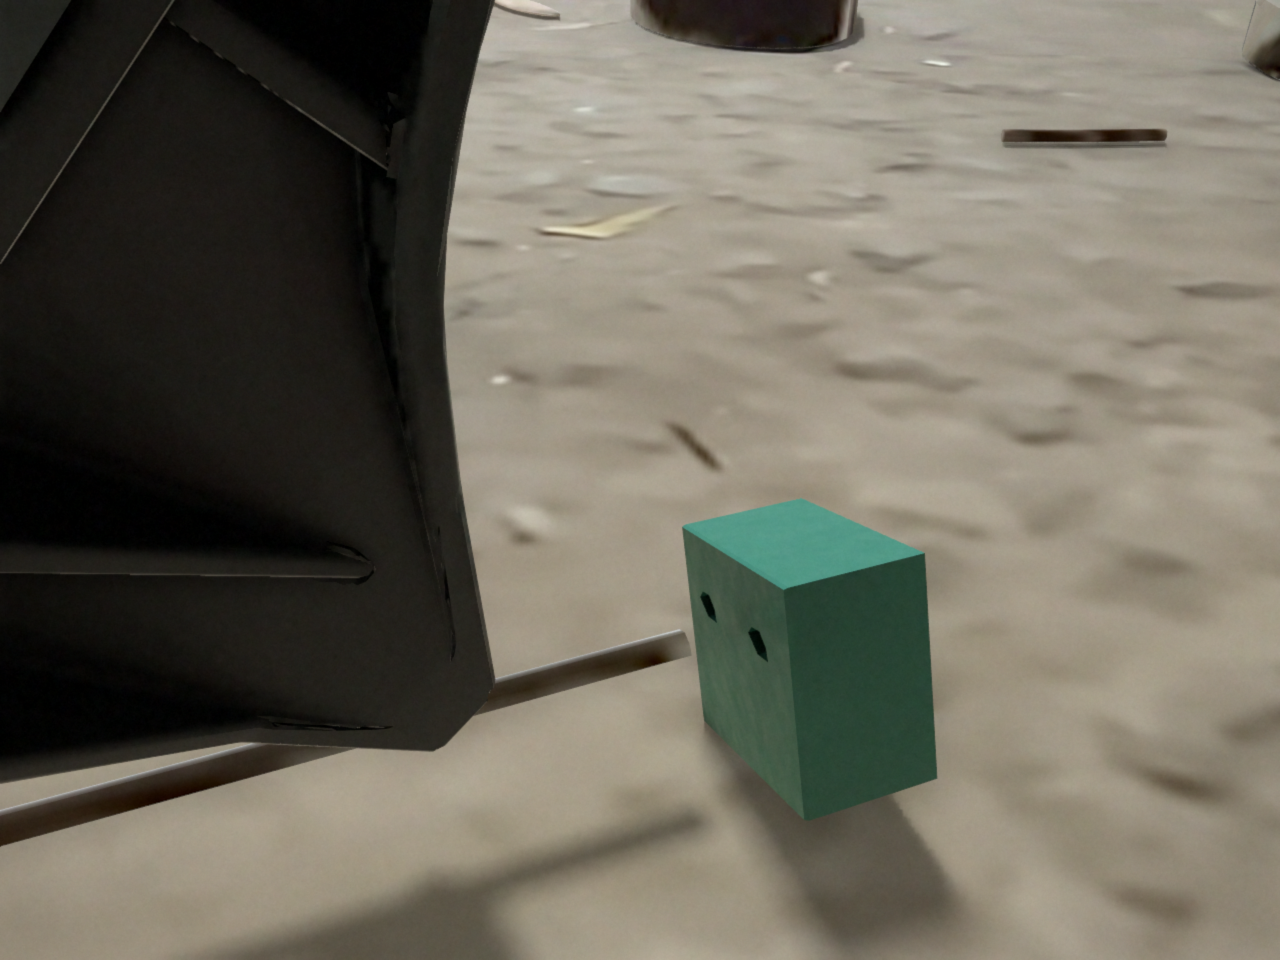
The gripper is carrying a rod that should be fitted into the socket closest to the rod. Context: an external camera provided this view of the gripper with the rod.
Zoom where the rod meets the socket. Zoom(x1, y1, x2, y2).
zoom(450, 500, 820, 870)
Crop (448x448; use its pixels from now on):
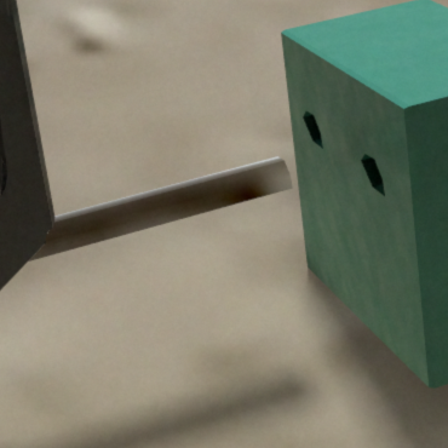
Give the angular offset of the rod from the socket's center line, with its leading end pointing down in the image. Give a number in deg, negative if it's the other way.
-0.3
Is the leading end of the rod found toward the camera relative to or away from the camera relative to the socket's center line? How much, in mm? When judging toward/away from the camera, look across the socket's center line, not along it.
3.0 mm toward
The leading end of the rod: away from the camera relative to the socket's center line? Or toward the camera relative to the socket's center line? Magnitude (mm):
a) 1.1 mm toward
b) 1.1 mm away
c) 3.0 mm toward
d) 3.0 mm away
c
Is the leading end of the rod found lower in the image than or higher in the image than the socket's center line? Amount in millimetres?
4.1 mm lower
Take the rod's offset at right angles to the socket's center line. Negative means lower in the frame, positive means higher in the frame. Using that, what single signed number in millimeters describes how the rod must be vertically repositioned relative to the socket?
+4.1 mm
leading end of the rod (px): [285, 172]
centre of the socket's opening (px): [312, 127]
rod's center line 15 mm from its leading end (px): [156, 206]
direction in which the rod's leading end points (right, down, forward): [0.93, -0.20, 0.30]
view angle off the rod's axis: 72.1°
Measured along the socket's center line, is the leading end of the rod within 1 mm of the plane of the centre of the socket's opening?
no
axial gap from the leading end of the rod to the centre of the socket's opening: 5.5 mm
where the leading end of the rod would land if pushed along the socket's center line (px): [330, 160]
